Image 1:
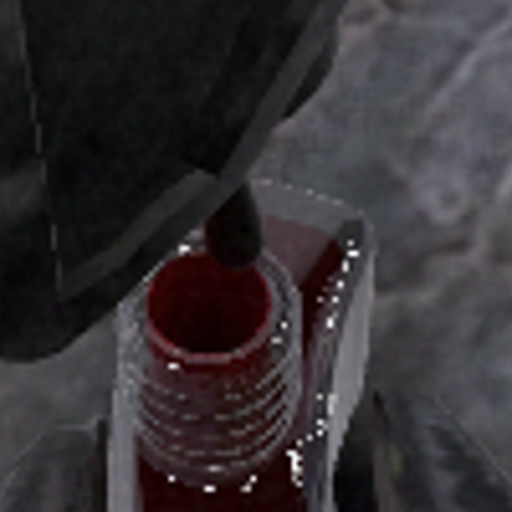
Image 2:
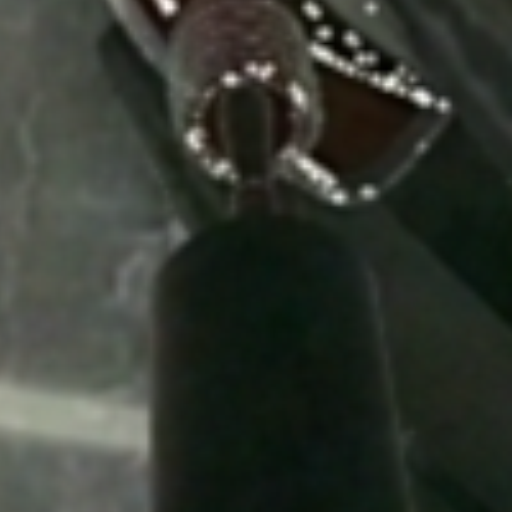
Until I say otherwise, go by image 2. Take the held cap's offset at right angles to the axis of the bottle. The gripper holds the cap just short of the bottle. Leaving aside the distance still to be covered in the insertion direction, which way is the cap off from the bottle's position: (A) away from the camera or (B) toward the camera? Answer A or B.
B
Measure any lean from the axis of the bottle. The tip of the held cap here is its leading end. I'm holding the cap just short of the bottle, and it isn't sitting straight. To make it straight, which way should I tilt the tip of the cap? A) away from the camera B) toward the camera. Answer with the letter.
A
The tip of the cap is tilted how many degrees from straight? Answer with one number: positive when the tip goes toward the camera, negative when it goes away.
+5°
